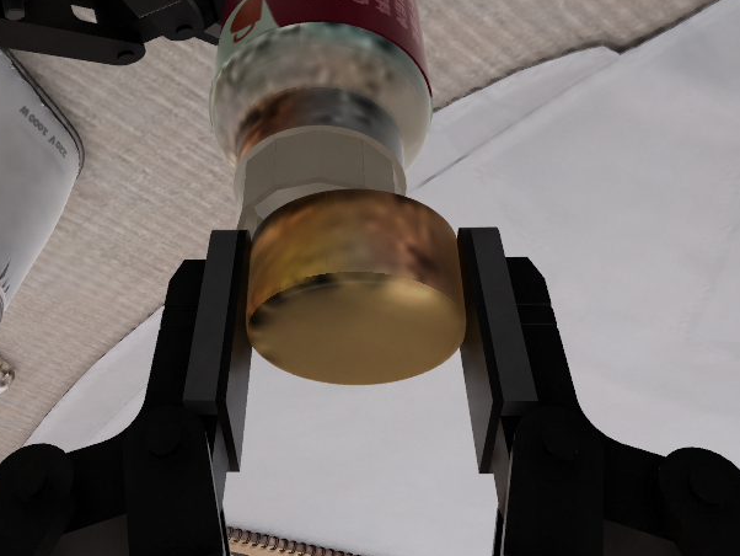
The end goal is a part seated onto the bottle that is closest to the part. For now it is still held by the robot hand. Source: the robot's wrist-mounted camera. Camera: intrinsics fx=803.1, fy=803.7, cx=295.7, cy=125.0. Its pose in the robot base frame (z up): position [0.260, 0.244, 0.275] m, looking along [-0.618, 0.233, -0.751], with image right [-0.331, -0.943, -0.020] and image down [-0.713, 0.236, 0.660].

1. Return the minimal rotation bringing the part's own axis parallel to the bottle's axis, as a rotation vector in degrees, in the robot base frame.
[3, 5, 0]
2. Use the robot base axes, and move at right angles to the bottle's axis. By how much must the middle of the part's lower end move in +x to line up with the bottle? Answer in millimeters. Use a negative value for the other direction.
0.0
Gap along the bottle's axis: 5.7 mm
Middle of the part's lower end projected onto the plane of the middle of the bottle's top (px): (352, 230)
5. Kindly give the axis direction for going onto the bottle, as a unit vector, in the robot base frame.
[0.00, 0.00, -1.00]
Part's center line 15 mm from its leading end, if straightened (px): (356, 316)
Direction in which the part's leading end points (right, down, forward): [0.03, -0.73, 0.69]
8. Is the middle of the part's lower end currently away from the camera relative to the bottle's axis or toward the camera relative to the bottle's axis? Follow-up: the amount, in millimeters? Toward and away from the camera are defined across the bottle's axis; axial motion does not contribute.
Toward, 2.1 mm
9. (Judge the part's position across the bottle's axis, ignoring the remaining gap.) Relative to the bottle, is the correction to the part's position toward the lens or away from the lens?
Away from the lens
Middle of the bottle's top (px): (319, 237)
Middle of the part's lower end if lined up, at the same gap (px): (319, 259)
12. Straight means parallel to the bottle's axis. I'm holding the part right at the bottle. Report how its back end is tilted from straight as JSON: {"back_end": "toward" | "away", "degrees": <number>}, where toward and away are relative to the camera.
{"back_end": "away", "degrees": 5.2}
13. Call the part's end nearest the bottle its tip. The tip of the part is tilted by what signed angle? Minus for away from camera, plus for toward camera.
+5.2°
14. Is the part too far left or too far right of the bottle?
right
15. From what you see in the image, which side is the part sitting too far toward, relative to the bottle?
The right
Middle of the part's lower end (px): (353, 252)
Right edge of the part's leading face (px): (458, 252)
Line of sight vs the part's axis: 55.5°
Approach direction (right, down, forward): [0.02, -0.66, 0.75]
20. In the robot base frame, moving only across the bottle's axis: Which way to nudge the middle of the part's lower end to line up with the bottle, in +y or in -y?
+y
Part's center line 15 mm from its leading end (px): (354, 320)
